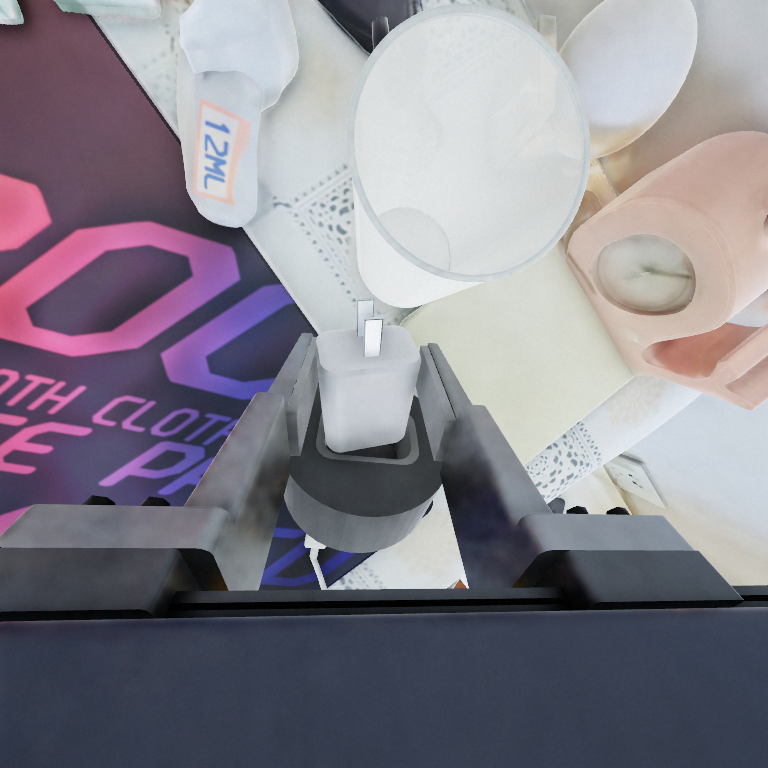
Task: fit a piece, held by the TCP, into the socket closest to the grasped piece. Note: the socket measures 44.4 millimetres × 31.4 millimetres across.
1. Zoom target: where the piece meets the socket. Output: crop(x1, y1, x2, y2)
crop(220, 270, 470, 520)
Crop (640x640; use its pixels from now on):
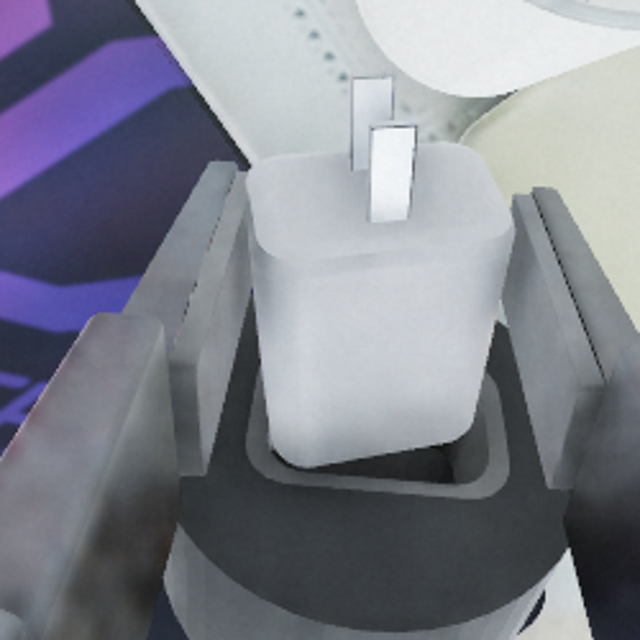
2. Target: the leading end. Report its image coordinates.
[367, 404]
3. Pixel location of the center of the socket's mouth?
[381, 414]
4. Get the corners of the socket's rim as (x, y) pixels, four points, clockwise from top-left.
[281, 348], [479, 370], [494, 488], [263, 468]
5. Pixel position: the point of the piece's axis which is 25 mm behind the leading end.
[372, 321]
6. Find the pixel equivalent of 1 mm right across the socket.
4.9
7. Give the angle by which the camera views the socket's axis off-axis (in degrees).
40.6
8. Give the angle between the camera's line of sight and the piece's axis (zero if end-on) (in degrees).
36.1
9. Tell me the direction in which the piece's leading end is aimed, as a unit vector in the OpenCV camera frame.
[-0.08, 0.70, 0.71]
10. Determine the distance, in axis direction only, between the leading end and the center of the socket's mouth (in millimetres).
3.1
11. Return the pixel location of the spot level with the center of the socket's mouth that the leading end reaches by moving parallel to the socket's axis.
[365, 414]
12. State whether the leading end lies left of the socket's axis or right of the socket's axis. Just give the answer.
left
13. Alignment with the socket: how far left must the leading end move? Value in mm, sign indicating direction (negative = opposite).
-3.2
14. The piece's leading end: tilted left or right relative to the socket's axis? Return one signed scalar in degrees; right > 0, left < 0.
5.5
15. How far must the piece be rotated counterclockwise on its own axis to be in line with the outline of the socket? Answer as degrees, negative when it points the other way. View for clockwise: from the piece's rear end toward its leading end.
-13.5
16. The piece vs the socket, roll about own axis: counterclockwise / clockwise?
counterclockwise
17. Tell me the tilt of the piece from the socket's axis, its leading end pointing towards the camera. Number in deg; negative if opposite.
-5.5
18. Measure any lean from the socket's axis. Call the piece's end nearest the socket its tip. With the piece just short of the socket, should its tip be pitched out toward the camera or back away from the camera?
Out toward the camera
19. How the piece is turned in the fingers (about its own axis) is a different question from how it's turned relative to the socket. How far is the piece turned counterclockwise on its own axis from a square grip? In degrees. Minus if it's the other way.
13.1
